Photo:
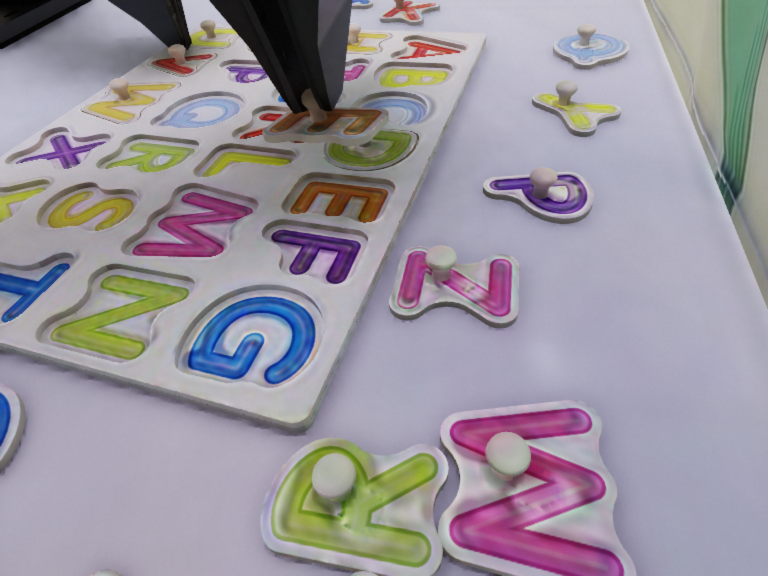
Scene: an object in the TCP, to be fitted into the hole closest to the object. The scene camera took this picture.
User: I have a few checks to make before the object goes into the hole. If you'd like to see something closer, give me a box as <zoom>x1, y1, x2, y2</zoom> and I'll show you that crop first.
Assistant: <zoom>240, 50, 450, 260</zoom>
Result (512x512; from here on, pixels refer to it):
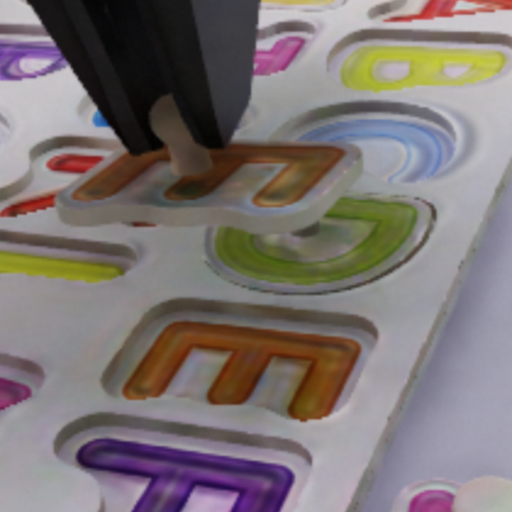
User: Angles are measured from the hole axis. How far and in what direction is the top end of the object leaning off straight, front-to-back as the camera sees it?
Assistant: 8° away from the camera
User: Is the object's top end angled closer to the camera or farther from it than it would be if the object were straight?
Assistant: It's angled farther from the camera.
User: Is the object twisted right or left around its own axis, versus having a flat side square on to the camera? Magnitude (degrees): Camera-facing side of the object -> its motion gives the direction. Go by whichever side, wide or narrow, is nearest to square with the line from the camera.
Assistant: left, 29 deg
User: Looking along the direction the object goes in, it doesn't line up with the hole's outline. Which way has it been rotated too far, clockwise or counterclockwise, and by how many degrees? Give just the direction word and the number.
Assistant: clockwise 4
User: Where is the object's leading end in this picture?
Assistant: (212, 192)
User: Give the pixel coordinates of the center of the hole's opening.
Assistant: (240, 354)
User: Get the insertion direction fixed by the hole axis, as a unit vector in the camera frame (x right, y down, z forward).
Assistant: [0.08, 0.69, 0.72]
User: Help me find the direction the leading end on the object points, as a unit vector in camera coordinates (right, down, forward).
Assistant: [0.11, 0.78, 0.62]
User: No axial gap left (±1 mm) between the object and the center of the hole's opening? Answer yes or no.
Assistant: no
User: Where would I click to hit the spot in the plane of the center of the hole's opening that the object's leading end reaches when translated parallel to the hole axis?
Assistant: (240, 354)
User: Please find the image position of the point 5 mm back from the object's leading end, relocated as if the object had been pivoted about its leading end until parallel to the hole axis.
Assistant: (207, 163)
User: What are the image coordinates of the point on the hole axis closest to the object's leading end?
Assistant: (212, 192)
